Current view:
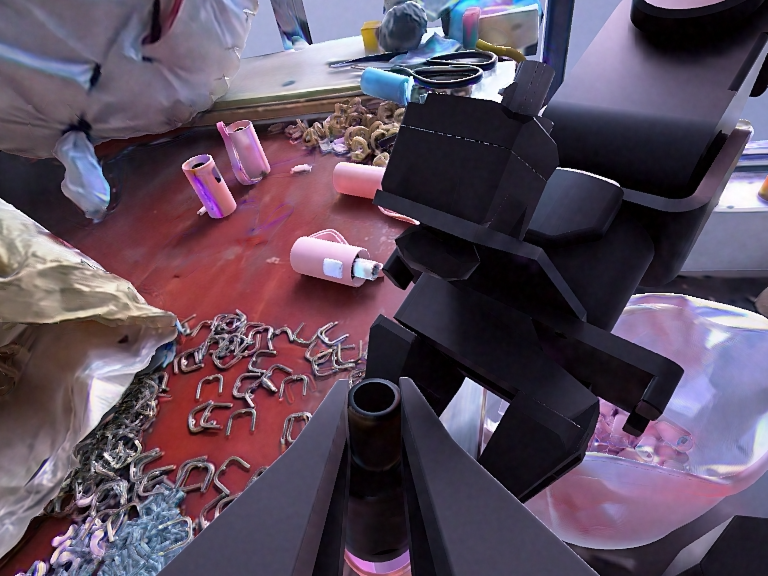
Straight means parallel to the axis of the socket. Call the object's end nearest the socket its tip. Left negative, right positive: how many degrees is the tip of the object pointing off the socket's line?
-9.1°
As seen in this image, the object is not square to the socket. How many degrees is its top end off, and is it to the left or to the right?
9.1 degrees, to the right
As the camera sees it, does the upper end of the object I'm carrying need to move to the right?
No
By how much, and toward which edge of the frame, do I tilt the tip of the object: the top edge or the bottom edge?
15.1° toward the top edge
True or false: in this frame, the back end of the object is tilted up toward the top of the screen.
True
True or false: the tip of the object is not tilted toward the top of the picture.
True
